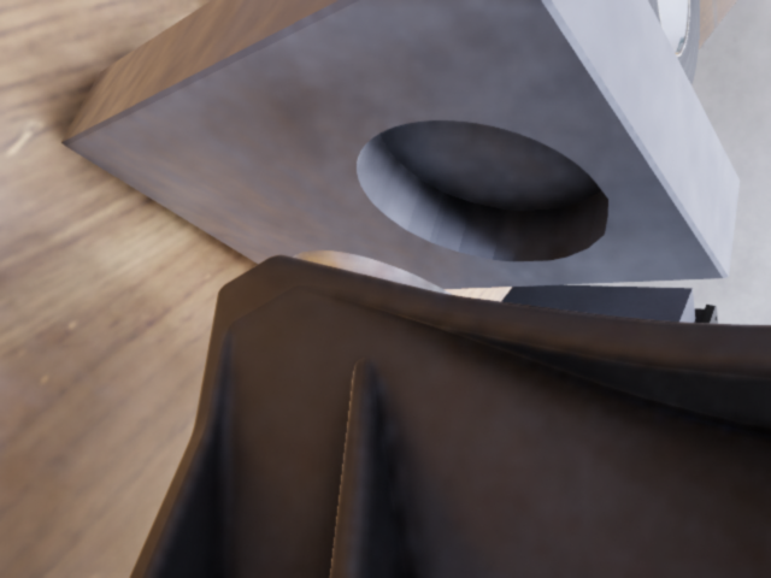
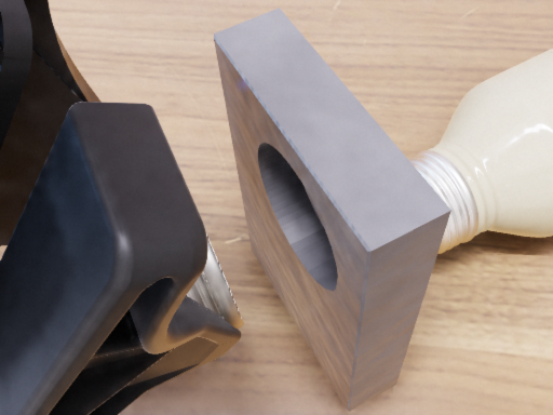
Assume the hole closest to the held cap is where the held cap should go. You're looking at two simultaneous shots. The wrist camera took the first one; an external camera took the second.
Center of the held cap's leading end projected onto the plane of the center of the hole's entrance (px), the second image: (290, 223)
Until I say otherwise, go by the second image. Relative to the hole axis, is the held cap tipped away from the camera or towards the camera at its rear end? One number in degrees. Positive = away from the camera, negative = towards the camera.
6
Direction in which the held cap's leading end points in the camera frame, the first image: [0.39, -0.85, 0.35]
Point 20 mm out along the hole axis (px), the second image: (229, 249)
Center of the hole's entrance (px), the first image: (477, 202)
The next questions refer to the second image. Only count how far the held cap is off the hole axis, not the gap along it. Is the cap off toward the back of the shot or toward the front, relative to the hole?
Toward the back
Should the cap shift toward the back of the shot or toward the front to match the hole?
Toward the front
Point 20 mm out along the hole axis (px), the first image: (449, 306)
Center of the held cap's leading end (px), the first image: (397, 316)
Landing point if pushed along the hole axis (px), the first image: (433, 197)
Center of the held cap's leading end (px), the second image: (217, 259)
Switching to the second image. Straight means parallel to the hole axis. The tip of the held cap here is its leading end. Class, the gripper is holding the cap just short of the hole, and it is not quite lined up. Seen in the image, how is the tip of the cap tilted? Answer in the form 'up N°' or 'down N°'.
down 3°
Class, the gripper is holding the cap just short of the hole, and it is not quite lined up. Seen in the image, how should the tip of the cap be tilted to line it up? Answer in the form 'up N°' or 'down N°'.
up 3°
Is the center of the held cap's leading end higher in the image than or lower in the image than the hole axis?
Lower
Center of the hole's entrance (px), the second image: (295, 217)
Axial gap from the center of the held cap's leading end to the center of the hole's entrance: 23.3 mm
